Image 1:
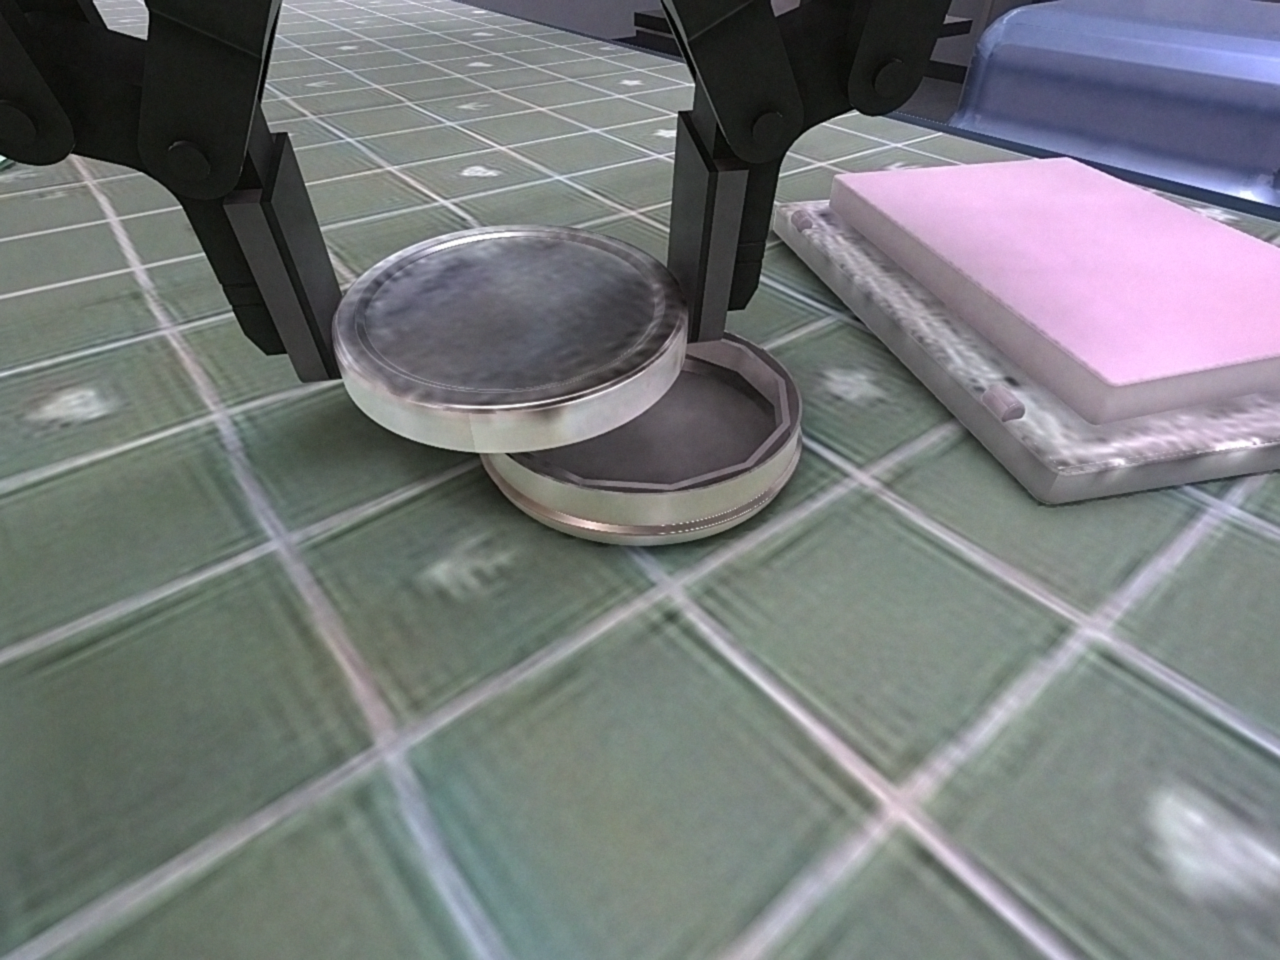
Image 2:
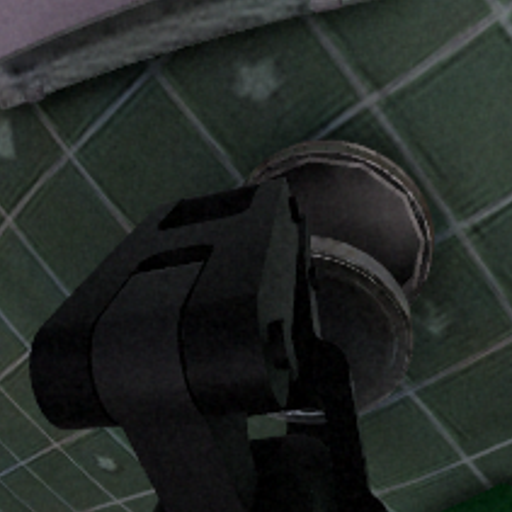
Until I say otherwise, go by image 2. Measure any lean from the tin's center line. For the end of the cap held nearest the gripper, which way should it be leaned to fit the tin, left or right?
left
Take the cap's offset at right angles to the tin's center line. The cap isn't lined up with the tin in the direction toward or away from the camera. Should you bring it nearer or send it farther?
Nearer
